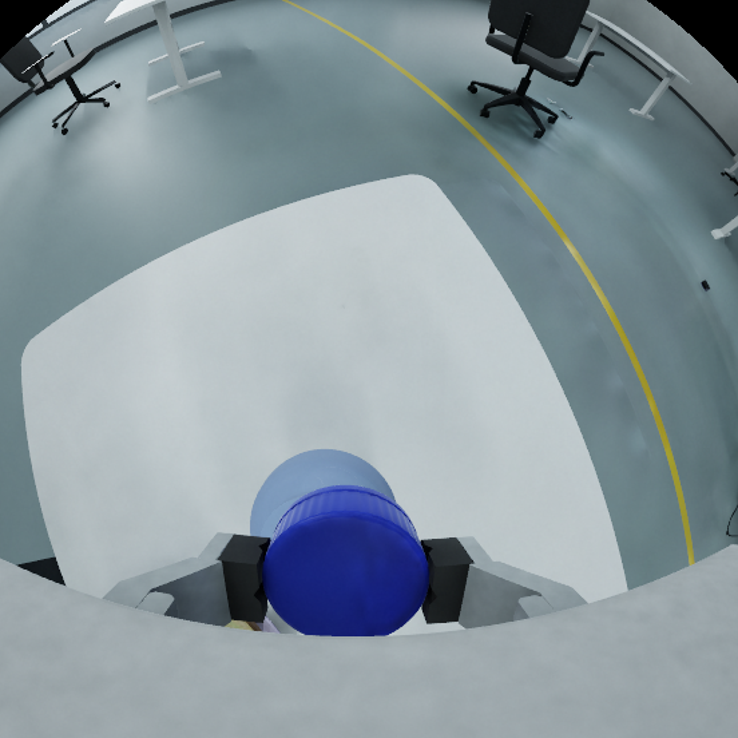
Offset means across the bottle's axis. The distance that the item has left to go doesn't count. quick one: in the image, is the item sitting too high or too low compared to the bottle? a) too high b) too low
a

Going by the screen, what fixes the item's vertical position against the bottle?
Bring it lower

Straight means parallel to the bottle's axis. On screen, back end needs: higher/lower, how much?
Higher, 16°

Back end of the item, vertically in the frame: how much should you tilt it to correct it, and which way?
16°, up

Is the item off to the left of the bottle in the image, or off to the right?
It's off to the right.

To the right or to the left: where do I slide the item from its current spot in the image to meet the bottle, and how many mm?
To the left, 9 mm
